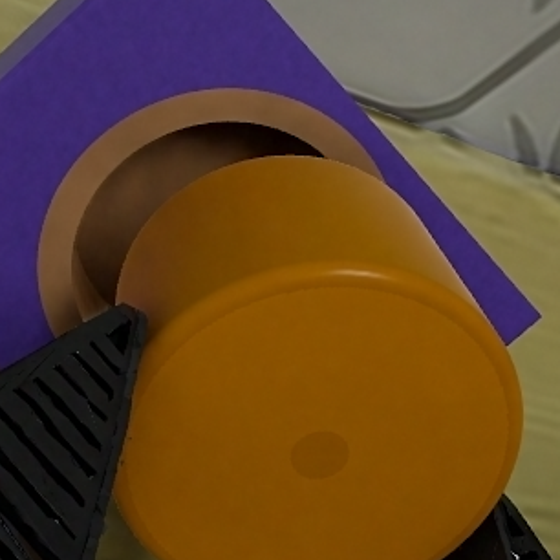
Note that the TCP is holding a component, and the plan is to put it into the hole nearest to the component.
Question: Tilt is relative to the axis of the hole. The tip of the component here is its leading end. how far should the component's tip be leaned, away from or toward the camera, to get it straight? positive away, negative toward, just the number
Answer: +2.6°

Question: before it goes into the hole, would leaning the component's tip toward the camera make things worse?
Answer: yes

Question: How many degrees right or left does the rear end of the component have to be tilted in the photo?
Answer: 4.8° right.

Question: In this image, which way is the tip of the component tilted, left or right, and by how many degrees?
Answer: Right, 4.8 degrees
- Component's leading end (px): x=278, y=300
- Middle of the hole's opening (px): x=223, y=265
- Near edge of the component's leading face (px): x=224, y=162
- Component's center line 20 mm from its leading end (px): x=298, y=374
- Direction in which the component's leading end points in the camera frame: [-0.08, -0.35, 0.93]
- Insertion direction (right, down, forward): [-0.14, -0.28, 0.95]
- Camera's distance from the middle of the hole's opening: 16.3 cm
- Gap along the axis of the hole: 19.6 mm
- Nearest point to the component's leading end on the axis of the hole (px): x=240, y=316
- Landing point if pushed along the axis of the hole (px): x=256, y=252
